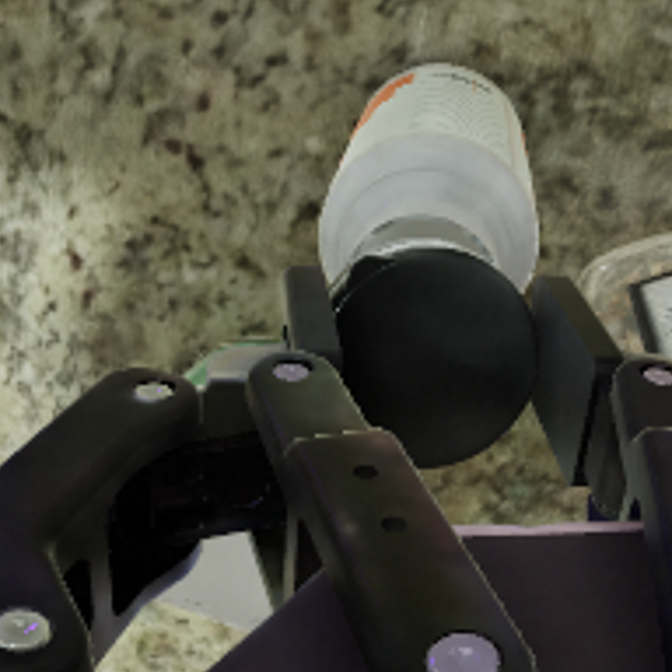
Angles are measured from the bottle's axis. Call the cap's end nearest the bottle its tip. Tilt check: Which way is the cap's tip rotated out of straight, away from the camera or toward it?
The tip is rotated 16° away from the camera.
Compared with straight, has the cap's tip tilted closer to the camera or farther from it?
Farther from the camera.
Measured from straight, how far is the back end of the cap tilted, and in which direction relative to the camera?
16°, toward the camera
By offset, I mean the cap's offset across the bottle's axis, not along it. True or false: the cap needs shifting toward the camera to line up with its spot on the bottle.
True
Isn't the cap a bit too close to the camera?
No
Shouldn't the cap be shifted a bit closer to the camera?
Yes
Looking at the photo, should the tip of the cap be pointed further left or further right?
It should be pointed further right.
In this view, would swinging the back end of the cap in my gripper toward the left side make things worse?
No
